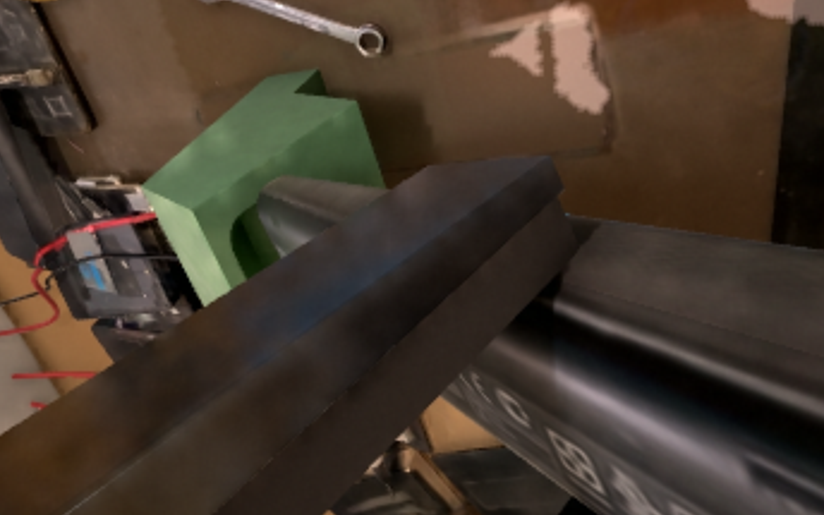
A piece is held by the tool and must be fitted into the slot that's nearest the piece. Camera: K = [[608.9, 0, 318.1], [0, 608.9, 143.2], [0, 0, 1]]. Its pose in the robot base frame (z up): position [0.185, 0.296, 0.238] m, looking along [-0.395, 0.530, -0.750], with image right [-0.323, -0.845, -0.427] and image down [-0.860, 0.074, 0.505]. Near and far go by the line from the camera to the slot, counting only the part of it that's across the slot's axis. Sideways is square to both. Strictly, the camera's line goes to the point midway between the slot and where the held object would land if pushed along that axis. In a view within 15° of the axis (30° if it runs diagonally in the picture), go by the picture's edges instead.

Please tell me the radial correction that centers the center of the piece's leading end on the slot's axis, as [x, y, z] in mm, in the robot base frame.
[-7.9, 4.0, 9.4]

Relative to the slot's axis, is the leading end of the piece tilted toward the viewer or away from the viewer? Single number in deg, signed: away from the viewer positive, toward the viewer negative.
20

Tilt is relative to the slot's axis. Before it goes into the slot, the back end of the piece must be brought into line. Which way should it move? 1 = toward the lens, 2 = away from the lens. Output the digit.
2

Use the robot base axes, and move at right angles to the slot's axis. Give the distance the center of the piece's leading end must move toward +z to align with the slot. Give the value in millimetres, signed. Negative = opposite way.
9.4

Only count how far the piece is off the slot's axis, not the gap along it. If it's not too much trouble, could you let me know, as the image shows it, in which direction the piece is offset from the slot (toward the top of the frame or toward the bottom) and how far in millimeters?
Toward the top of the frame, 12.9 mm

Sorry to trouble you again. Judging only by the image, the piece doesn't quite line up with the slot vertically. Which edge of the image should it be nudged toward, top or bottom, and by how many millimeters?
Bottom, 12.9 mm

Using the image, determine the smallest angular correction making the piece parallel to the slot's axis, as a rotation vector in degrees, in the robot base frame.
[13, -6, -15]

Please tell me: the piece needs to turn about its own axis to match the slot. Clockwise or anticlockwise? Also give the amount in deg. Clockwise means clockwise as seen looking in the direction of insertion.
0°

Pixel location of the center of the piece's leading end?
(298, 238)

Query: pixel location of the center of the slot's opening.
(266, 264)

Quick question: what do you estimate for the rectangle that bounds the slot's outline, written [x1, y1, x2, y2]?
[230, 202, 306, 320]

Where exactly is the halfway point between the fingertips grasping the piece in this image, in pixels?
(587, 376)

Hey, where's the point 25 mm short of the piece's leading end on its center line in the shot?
(321, 249)

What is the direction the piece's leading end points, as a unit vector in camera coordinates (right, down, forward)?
[-0.33, 0.01, 0.95]

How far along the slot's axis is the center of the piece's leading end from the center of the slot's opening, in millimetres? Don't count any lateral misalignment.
11.4 mm

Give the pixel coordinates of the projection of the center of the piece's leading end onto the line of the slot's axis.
(284, 273)

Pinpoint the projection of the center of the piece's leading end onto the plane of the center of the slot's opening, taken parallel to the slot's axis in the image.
(280, 231)

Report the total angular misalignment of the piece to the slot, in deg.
20
